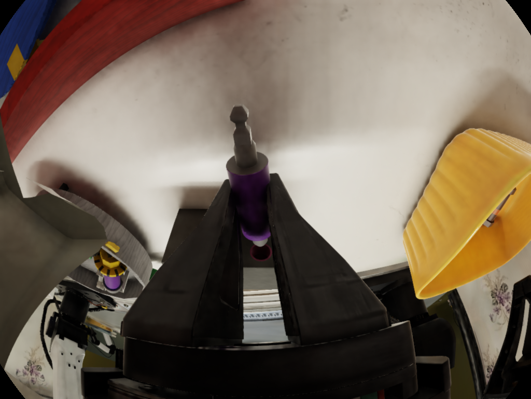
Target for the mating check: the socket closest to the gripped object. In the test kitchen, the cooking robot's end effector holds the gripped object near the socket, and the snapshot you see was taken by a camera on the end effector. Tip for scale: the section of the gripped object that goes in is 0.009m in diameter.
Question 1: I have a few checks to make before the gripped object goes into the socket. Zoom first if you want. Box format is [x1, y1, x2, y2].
[220, 200, 320, 300]
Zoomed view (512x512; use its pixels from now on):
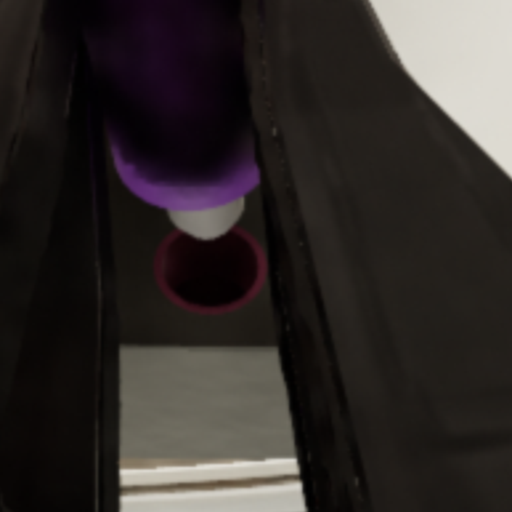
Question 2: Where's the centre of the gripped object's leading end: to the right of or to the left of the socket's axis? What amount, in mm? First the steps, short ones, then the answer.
Leading end at [208, 218], socket at [210, 265]
Gap along the axis ≈ 6.0 mm
Pushed straight in, it lands at [207, 247]
Its miss has a component of 3.1 px left
Scale that way ≈ 8.19 px/mm
Offset = 3.1 / 8.19 = 0.4 mm
So: Left, 0.4 mm
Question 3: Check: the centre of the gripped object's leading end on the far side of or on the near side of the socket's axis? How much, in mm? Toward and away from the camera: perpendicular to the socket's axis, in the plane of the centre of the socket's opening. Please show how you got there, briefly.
Leading end at [208, 218], socket at [210, 265]
Gap along the axis ≈ 6.0 mm
Pushed straight in, it lands at [207, 247]
Its miss has a component of 18.6 px to the far side
Scale that way ≈ 6.76 px/mm
Offset = 18.6 / 6.76 = 2.8 mm
So: Far side, 2.8 mm
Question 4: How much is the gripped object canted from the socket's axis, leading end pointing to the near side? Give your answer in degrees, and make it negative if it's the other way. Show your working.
Leading end at [208, 218]
30 mm back along its center line: [177, 43]
If it were straight, that would be at [212, 37]
The difference has a component of 4.7 px to the near side
At about 7.19 px/mm, that's 4.7 / 7.19 = 0.7 mm
Its back end leans asin(0.7 / 30) = 1° that way, so its leading end points to the far side
So: -1
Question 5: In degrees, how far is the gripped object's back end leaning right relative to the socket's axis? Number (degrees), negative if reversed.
-6
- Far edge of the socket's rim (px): [211, 226]
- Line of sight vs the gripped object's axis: 35°
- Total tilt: 7°
